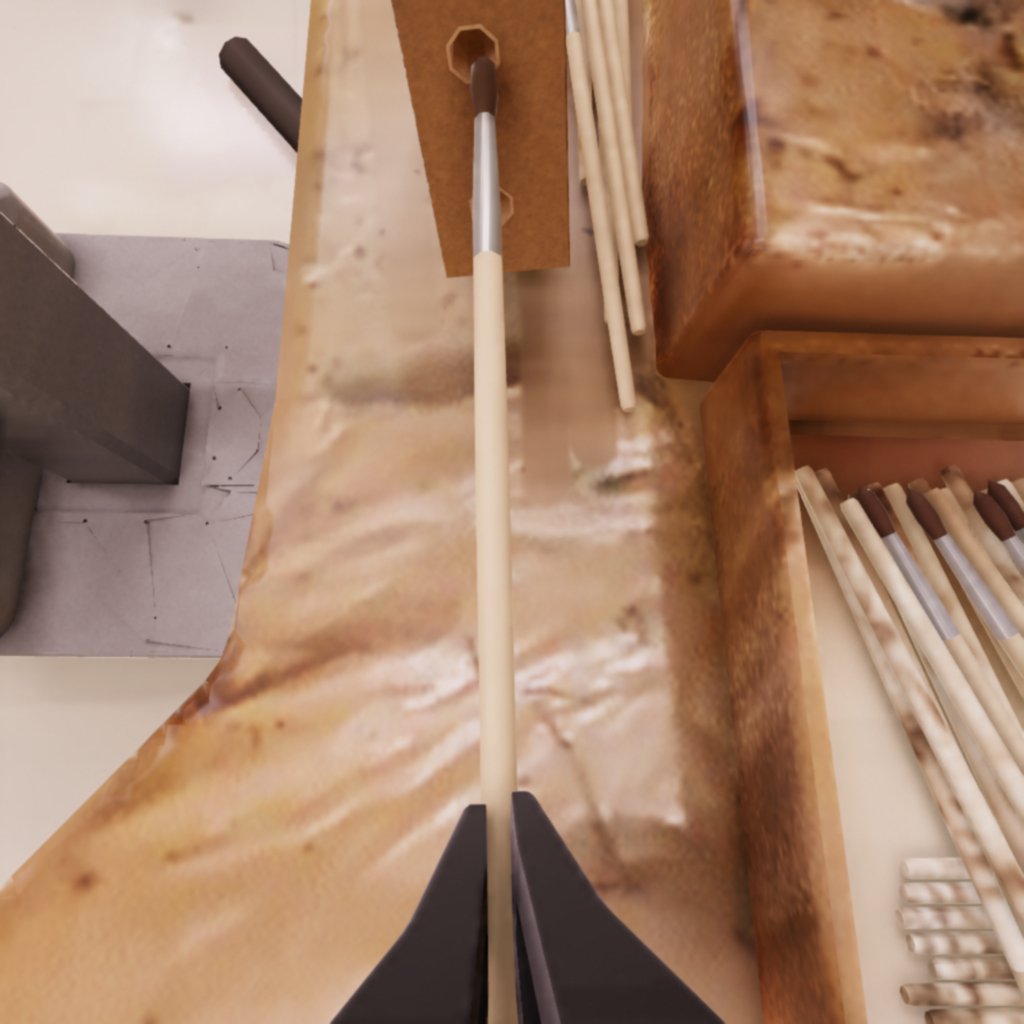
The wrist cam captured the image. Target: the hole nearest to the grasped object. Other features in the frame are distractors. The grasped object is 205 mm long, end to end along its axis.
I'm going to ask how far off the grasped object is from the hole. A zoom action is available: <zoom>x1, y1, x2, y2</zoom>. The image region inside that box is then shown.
<zoom>420, 0, 580, 160</zoom>
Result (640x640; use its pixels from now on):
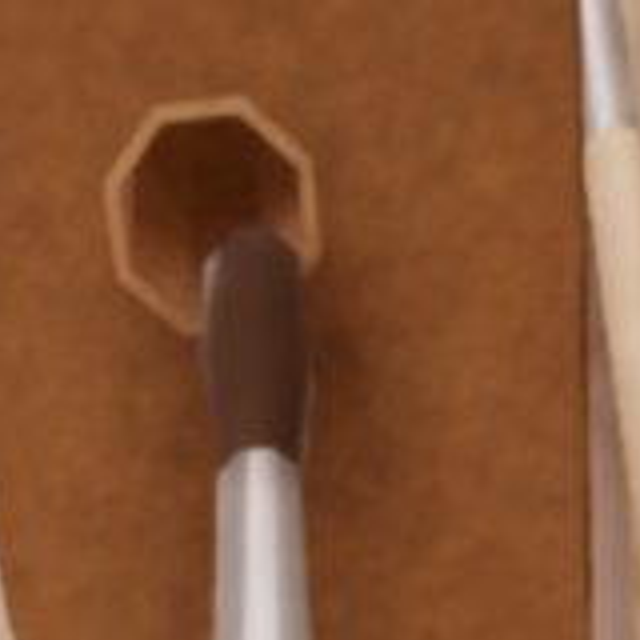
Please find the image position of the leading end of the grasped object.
x=253, y=219
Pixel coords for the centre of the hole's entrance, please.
x=213, y=220
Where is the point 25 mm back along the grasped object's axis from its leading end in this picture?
x=262, y=586
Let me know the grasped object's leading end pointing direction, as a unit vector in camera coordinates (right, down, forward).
[-0.03, -0.96, 0.27]
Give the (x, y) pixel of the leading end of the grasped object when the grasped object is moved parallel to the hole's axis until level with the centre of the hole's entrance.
x=253, y=207
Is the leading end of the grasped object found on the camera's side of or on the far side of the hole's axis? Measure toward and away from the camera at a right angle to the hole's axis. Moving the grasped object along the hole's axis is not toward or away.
Camera's side
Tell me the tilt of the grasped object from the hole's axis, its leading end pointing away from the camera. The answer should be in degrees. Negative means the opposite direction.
-18
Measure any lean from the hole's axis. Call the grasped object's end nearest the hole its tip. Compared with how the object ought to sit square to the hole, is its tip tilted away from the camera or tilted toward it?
Toward it
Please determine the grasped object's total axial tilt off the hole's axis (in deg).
18°
